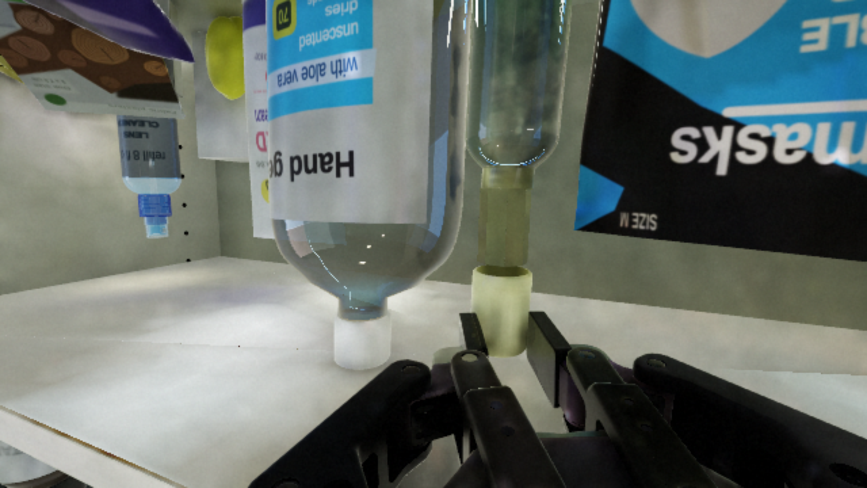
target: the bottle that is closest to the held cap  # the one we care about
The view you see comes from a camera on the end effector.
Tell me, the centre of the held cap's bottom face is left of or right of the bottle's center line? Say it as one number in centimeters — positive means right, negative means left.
0.03

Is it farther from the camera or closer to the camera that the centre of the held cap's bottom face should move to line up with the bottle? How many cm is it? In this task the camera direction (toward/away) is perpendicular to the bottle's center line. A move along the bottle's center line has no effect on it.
Can't tell exactly from this view: probably between 0.30 cm closer and 1.10 cm farther. I'd look again from closer, or from another side.

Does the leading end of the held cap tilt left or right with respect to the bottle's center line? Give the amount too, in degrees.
0 degrees

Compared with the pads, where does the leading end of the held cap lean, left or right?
Right

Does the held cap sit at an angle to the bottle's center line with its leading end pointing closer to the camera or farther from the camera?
Closer

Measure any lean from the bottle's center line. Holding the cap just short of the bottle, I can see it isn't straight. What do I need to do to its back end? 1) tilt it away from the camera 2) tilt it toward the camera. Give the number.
2

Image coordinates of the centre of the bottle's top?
[502, 261]

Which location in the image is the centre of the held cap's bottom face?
[502, 270]

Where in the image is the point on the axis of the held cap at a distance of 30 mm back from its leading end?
[499, 336]

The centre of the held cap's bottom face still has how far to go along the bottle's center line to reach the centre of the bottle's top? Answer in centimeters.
0.35 cm

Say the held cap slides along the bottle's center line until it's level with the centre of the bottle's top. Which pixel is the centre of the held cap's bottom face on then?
[502, 262]

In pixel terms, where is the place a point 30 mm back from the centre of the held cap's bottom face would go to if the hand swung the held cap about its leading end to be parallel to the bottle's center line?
[499, 337]
